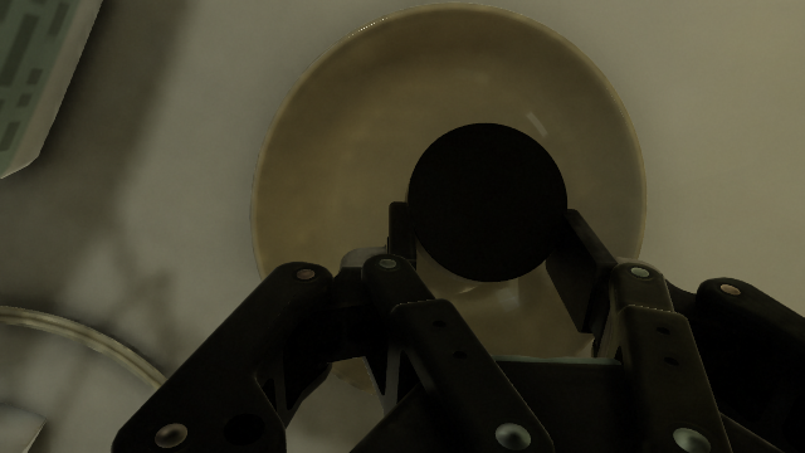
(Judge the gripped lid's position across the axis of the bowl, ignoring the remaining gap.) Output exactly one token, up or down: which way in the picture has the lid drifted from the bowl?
up

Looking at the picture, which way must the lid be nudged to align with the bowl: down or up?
Down

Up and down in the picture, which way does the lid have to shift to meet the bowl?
Down

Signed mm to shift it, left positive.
6.7 mm

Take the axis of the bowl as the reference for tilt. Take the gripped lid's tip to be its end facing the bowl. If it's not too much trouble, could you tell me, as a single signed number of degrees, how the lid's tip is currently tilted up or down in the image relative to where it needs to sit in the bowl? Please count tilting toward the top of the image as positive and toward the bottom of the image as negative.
-21°

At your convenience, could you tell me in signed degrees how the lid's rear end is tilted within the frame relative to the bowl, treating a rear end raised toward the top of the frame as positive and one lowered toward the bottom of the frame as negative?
+21°

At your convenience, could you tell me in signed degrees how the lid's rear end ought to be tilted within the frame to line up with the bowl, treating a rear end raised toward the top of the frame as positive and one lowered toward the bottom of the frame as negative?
-21°
